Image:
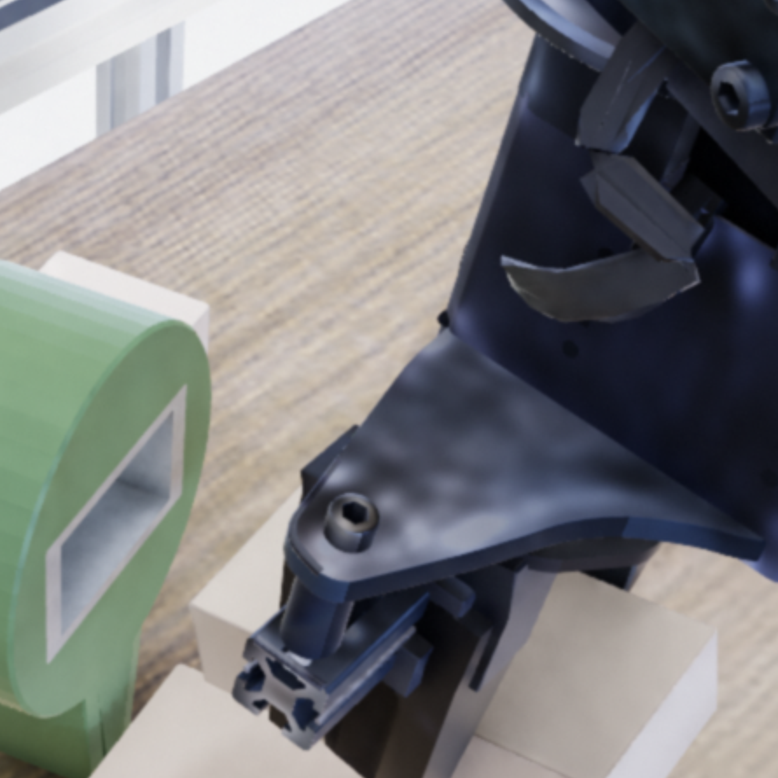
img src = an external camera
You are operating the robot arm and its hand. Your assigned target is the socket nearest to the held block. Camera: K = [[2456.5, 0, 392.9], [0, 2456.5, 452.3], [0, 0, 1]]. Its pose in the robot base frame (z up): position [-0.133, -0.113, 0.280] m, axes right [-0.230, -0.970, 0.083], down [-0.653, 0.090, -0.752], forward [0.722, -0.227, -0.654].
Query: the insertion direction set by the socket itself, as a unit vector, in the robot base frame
[0.60, 0.80, 0.00]
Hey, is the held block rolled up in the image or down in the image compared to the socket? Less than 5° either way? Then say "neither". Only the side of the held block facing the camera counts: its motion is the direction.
Down
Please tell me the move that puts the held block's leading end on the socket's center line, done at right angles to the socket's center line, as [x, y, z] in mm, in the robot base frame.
[-0.4, 0.3, 0.0]
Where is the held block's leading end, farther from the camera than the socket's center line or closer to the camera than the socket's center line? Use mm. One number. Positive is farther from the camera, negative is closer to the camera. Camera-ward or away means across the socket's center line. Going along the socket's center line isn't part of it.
0.3
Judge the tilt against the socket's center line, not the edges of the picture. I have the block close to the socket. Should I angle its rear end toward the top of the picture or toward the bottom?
Top
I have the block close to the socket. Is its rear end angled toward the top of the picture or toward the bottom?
Bottom
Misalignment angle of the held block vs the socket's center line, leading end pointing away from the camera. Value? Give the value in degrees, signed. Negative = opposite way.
12.5
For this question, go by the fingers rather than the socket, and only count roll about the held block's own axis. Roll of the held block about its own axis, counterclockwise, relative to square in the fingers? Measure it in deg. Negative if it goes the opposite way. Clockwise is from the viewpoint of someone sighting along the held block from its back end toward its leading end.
8.2
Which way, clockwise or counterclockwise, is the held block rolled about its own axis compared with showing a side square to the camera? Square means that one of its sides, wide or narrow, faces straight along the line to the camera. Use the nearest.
Clockwise
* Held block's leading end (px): [261, 571]
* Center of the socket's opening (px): [118, 521]
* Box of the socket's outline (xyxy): [60, 409, 173, 637]
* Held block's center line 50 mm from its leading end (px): [588, 714]
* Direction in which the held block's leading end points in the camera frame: [-0.83, -0.33, 0.46]
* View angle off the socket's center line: 70.0°
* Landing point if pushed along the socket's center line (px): [119, 519]
